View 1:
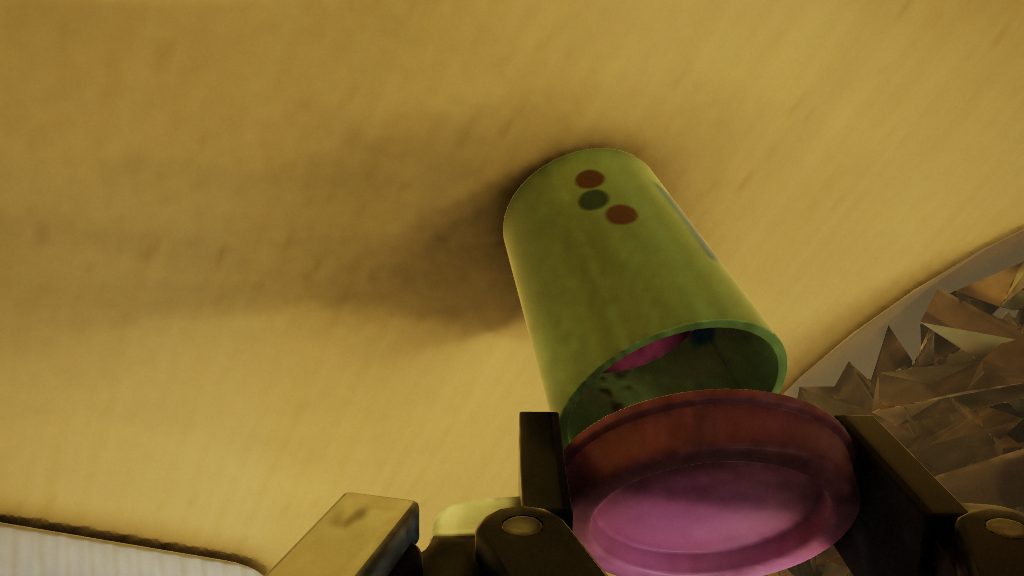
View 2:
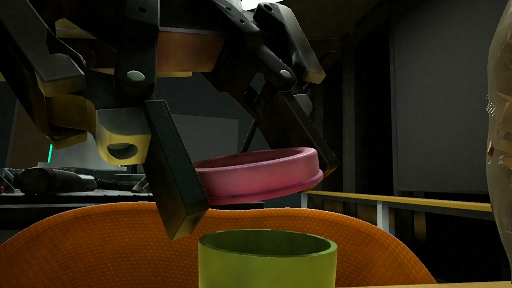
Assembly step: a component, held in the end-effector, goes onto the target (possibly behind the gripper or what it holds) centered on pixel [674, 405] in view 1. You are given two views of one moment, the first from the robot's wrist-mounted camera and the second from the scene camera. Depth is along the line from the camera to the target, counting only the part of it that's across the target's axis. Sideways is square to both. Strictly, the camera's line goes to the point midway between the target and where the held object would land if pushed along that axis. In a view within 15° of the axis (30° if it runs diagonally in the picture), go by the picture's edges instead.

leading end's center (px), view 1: (701, 473)
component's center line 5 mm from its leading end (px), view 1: (705, 500)
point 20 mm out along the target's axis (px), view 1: (718, 496)
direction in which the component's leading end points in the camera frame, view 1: [-0.01, -0.75, 0.66]
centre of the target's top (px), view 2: (267, 239)
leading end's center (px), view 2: (251, 184)
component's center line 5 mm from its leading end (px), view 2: (249, 170)
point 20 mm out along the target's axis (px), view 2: (269, 178)
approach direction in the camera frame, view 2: [-0.04, 0.99, -0.14]
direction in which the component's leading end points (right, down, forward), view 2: [0.14, 0.99, 0.05]
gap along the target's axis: 18.0 mm
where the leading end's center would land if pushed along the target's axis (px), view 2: (249, 237)
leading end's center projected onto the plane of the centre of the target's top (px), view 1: (661, 390)

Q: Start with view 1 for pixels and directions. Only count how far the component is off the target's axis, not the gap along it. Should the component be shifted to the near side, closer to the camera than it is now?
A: No

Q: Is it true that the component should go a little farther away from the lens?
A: Yes

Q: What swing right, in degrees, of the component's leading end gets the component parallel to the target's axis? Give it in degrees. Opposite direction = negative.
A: -15

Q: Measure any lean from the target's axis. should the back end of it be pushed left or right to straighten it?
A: right

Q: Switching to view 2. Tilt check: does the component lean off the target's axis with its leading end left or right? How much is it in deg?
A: right, 10 degrees
